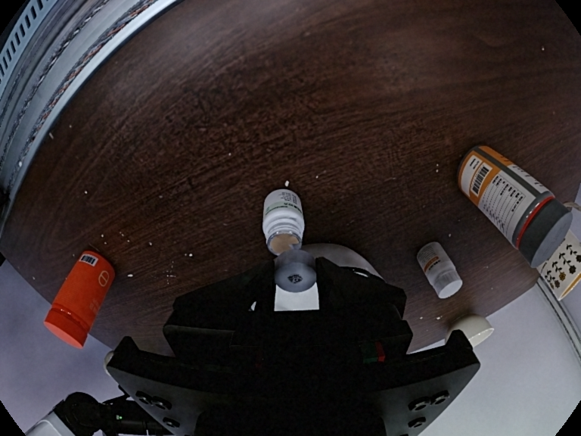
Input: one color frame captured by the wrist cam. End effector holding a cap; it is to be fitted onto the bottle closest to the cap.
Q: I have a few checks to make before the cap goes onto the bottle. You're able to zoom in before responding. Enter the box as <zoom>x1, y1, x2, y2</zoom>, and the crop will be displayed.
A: <zoom>240, 190, 350, 300</zoom>
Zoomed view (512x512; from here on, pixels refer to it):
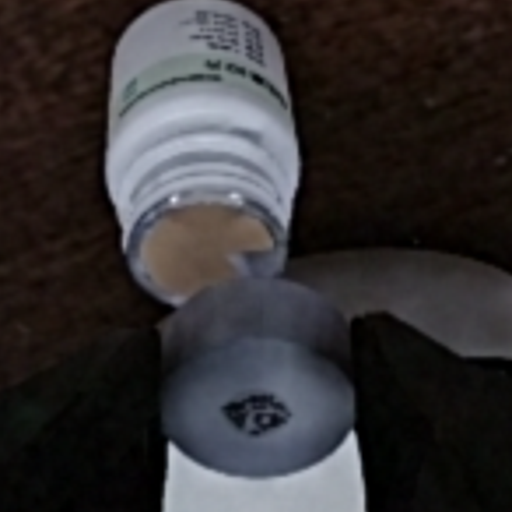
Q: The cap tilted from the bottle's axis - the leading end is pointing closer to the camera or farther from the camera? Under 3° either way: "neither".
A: farther
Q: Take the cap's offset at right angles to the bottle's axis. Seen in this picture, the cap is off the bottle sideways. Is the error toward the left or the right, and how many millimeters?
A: Toward the right, 5.9 mm
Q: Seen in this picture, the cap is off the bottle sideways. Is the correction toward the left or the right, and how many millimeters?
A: Toward the left, 5.9 mm
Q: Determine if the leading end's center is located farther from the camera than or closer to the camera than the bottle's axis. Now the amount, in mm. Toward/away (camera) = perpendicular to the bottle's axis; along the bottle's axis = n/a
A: farther, 5.8 mm
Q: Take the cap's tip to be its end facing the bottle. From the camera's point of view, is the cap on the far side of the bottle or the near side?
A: The far side
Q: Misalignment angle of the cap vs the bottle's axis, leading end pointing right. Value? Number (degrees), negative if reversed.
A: 4
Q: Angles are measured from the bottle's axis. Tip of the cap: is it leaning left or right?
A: Right.
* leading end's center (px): [257, 351]
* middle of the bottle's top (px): [207, 255]
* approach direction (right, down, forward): [-0.05, -0.59, 0.80]
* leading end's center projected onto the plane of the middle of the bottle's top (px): [251, 282]
